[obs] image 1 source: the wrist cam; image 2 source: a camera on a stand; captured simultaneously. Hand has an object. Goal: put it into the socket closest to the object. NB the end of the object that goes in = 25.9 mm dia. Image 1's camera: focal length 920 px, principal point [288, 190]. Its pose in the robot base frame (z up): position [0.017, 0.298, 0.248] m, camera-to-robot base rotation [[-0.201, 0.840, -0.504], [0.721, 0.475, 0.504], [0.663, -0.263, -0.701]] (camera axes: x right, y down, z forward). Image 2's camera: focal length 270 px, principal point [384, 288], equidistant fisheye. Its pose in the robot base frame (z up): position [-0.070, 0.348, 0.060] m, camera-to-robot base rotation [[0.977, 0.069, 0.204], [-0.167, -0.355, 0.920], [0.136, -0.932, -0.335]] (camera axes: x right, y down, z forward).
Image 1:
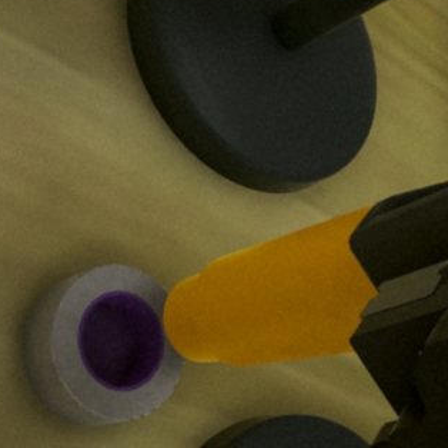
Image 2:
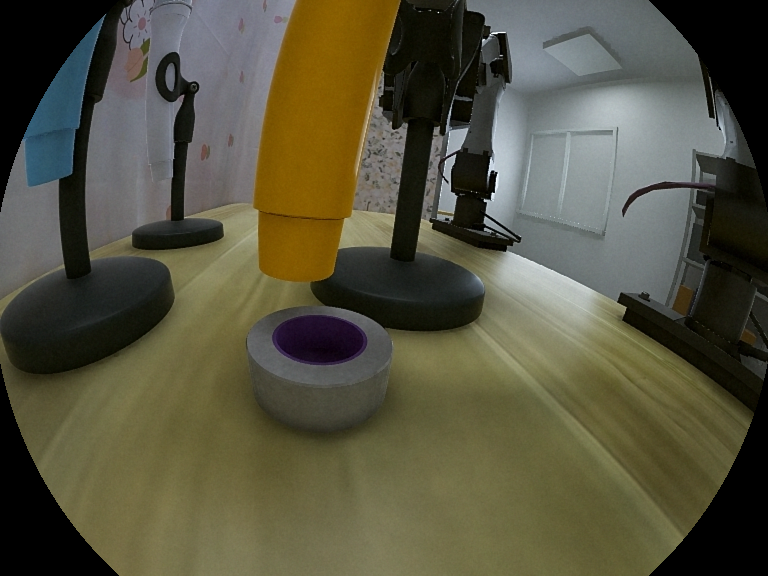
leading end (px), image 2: [296, 268]
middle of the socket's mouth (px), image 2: [319, 336]
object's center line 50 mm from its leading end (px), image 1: [312, 292]
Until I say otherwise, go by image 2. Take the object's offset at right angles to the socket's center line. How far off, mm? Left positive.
8 mm
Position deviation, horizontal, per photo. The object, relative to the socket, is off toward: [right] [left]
Left
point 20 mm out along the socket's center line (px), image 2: [323, 273]
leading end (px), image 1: [197, 319]
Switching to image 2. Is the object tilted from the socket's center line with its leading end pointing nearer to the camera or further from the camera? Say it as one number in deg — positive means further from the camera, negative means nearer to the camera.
1.1
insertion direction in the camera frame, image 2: [-0.14, 0.93, 0.34]
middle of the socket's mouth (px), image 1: [122, 340]
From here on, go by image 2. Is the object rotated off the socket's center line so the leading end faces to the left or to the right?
left
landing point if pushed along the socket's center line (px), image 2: [295, 315]
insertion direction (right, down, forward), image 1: [-0.66, 0.26, 0.70]
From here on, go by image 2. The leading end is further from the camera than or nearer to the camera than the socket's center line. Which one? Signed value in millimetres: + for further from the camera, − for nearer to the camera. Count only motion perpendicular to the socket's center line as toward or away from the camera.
13
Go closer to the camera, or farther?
Closer.
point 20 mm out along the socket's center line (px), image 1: [161, 329]
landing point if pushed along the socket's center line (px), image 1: [164, 328]
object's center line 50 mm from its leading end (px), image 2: [318, 110]
